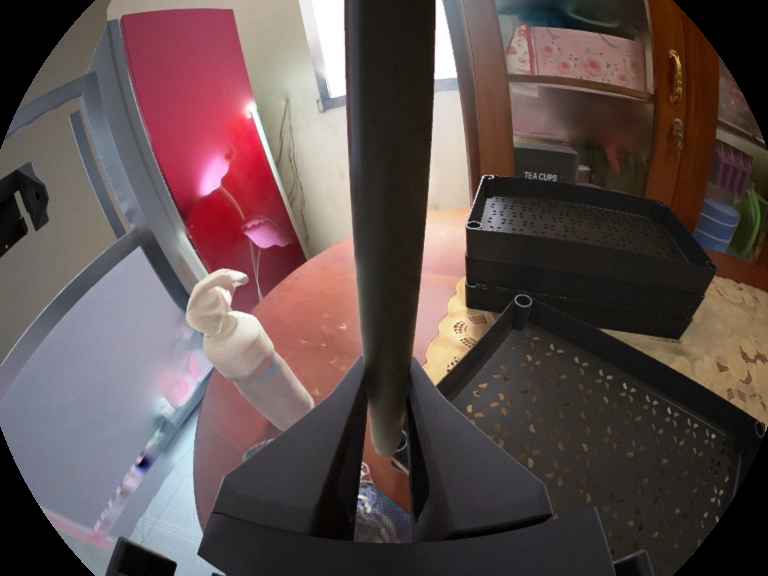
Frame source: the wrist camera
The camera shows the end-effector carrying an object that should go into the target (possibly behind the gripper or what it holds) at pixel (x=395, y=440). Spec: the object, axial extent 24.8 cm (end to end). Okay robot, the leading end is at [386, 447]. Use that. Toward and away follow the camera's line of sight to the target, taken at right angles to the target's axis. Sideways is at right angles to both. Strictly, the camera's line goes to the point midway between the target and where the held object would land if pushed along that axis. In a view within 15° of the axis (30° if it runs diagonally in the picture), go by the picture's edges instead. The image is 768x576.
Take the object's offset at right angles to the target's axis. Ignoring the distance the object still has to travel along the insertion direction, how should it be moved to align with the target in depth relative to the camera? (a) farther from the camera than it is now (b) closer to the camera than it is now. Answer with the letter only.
a
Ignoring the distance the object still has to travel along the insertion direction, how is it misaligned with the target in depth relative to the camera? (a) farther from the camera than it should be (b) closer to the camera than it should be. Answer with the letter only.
b
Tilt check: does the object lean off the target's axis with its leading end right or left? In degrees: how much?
9° left
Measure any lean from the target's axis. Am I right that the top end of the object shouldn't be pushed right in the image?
Yes
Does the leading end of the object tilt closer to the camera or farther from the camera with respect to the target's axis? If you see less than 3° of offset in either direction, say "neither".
farther
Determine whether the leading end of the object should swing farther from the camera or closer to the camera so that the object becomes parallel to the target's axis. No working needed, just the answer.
closer
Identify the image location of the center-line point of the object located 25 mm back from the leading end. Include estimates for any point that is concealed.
[386, 434]
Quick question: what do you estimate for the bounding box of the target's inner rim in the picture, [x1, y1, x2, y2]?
[384, 430, 405, 449]
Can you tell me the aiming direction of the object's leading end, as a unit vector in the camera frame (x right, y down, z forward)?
[0.00, 0.77, 0.63]
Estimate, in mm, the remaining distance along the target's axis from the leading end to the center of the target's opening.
7.3 mm
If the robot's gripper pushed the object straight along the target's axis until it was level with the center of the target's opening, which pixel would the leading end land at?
[387, 451]
